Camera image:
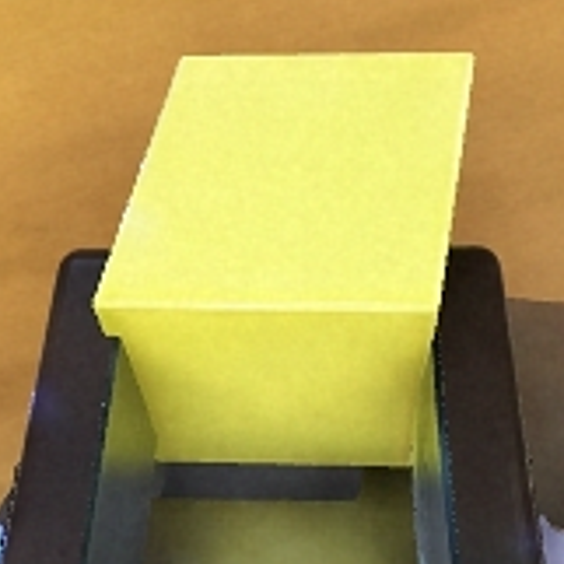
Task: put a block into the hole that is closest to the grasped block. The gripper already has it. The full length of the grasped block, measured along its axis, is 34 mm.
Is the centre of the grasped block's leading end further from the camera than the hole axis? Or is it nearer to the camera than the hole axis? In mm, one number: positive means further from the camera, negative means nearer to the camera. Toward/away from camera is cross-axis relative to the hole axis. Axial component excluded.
0.2
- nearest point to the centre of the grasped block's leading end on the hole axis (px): [247, 355]
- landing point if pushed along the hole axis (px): [309, 399]
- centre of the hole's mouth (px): [251, 404]
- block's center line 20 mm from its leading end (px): [302, 254]
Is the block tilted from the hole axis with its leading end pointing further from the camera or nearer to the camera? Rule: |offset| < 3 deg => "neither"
further
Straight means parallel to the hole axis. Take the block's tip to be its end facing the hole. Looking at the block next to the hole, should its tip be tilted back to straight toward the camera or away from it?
Its tip should be tilted back toward the camera.
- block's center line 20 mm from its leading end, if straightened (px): [301, 198]
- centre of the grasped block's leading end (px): [307, 350]
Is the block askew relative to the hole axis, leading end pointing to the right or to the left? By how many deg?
1 deg right
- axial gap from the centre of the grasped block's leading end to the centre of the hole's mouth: 7.4 mm
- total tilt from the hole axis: 23 deg
